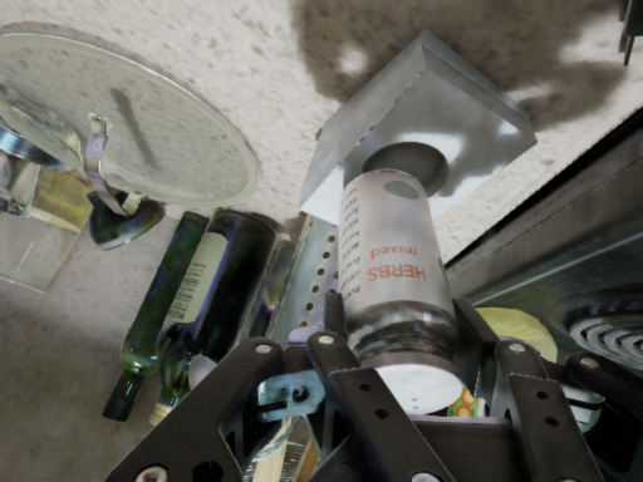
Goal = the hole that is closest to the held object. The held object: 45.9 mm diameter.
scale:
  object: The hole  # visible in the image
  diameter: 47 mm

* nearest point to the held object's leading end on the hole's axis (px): (406, 195)
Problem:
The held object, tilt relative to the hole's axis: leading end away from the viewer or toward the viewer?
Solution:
away
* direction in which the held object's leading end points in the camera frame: [0.03, -0.71, 0.71]
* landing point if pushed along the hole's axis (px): (380, 182)
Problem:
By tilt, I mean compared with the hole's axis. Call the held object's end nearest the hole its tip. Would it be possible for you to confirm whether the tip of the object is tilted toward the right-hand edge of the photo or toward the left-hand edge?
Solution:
It is tilted toward the left-hand edge.
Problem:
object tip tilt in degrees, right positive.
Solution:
-2
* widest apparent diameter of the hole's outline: 90 px
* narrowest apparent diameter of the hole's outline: 63 px
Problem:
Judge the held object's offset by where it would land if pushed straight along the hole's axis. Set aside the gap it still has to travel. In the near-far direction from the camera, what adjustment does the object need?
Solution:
Move it nearer the camera.
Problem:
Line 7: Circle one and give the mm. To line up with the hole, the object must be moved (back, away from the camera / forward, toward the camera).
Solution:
Forward, toward the camera, 3.1 mm
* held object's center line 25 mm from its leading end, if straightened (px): (384, 239)
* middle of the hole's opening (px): (403, 176)
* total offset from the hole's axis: 12.9 mm
